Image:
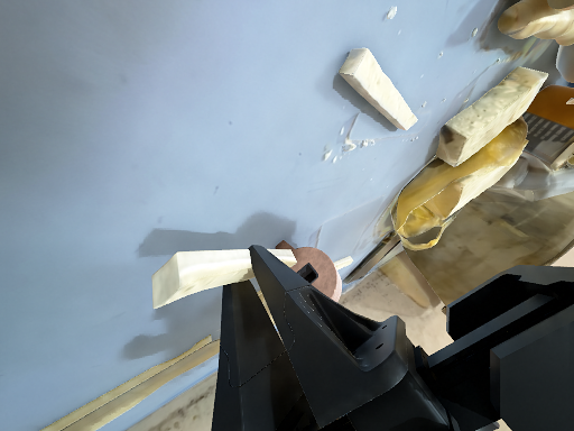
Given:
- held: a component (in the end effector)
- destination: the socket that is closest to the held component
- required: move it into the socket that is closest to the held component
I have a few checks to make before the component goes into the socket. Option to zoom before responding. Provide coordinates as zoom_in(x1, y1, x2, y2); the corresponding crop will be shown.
zoom_in(200, 170, 340, 310)
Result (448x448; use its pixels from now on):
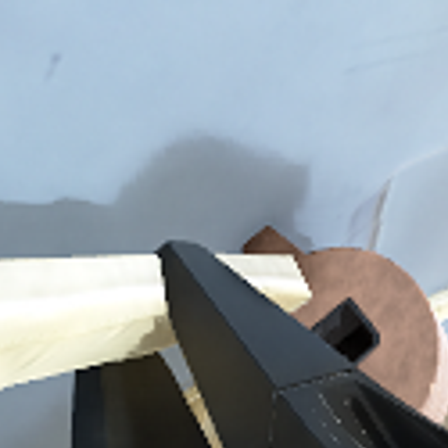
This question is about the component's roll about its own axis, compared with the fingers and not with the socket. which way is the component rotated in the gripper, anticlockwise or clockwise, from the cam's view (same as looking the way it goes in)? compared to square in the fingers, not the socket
clockwise
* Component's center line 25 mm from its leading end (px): (227, 299)
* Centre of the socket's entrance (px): (335, 344)
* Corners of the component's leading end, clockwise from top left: (242, 288), (293, 254), (316, 297), (264, 330)
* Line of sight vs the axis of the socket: 18°
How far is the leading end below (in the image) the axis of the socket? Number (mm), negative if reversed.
-5.8
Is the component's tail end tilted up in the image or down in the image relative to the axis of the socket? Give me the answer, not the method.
Down
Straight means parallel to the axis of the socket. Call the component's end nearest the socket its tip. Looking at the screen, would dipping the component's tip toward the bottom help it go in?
Yes
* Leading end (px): (278, 292)
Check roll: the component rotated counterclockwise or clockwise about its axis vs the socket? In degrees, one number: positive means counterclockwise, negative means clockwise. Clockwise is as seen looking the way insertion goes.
-11
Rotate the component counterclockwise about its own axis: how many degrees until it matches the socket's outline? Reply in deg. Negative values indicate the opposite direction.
11
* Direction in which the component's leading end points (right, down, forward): [0.42, 0.13, 0.90]
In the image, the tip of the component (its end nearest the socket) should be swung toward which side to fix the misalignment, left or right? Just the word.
left
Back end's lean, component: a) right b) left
b
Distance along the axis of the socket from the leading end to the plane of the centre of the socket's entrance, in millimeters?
Unclear at this size: about 27 to 48 mm. A closer look would help.
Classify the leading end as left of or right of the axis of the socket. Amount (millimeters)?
4.6 mm left
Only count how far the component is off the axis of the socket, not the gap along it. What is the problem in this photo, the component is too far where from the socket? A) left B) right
A
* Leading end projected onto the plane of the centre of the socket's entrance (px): (318, 324)
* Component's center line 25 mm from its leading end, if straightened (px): (240, 261)
